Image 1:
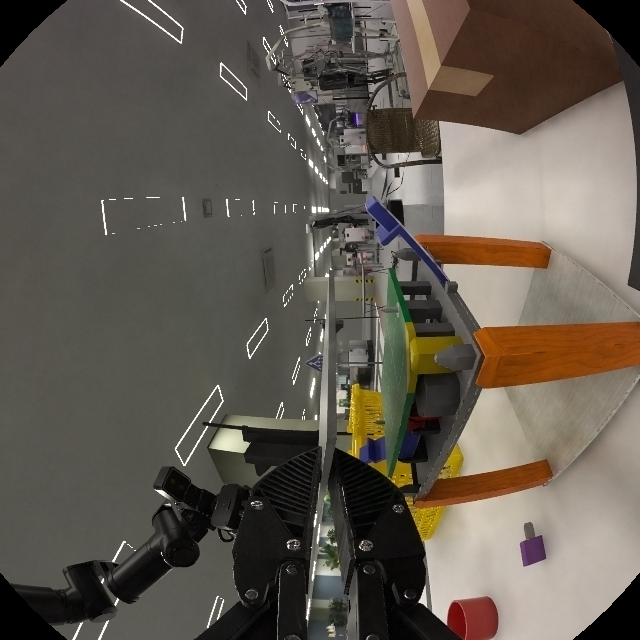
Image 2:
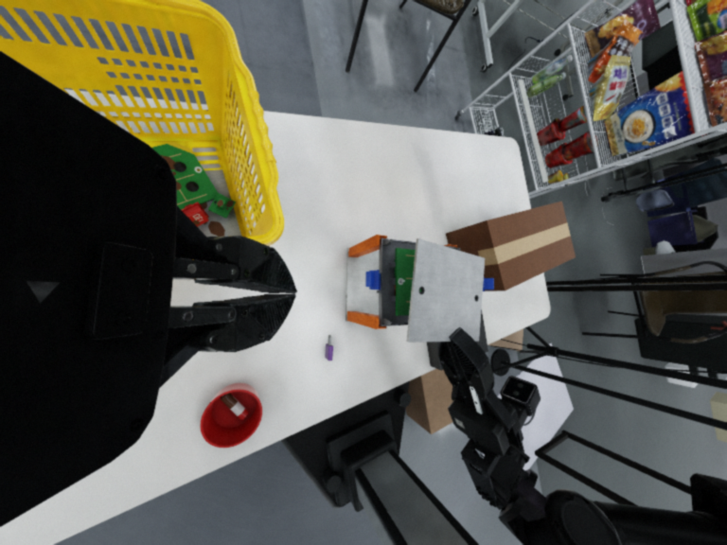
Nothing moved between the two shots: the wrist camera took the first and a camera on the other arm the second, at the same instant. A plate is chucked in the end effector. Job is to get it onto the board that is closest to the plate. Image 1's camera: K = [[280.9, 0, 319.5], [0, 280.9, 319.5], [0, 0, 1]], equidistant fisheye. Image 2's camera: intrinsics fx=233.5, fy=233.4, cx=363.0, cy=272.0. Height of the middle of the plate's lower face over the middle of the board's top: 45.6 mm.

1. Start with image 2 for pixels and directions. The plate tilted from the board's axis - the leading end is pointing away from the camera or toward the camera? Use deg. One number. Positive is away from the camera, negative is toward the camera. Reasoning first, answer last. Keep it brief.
If it were straight, the plate would be seen about 45° from end-on
It's seen about 52° from end-on
Its back end leans 52 - 45 = 7° away from the camera, so its leading end points toward the camera
Final answer: -7
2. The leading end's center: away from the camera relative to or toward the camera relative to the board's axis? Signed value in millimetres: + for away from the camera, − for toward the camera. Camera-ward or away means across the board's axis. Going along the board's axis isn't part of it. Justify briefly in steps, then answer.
Image 2: leading end at [449, 294], board at [431, 282]
Image 1: leading end at [327, 404], board at [391, 377]
Let g be the gap along the axis, d the offset away from image 2's camera, and s the offset downward in image 2
s ≈ 18.7 mm
In image 2 it looks 22.8 mm out along the axis: 0.65 g + 0.76 d - 0.03 s = 22.8
In image 1 it looks 44.2 mm out along the axis: 0.99 g - 0.09 d - 0.1 s = 44.2
Solving: g = 45.8 mm, d = -8.4 mm
Final answer: -8.4
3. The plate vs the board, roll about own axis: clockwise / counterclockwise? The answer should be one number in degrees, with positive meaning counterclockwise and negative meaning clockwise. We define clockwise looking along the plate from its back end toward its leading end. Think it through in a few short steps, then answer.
Across its leading end, its midline runs from [445, 341] to [453, 249]
Matched to the board, that would run from [448, 340] to [450, 249]
So it's rolled about 5° clockwise
Final answer: -5
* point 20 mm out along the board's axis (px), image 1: [363, 377]
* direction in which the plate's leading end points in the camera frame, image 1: [1.00, 0.05, 0.00]
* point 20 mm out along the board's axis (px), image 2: [440, 281]
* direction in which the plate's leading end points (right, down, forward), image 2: [-0.52, 0.01, 0.86]
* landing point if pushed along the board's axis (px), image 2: [427, 294]
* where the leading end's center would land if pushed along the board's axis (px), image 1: [392, 403]
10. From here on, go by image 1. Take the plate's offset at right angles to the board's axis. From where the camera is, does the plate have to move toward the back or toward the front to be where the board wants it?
back
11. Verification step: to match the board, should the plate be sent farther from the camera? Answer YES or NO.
YES
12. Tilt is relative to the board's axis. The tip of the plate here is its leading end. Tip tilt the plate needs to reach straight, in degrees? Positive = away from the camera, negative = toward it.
-7°
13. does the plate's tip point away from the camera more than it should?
yes
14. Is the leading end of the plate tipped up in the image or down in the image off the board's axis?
down
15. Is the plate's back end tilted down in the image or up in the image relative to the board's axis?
up
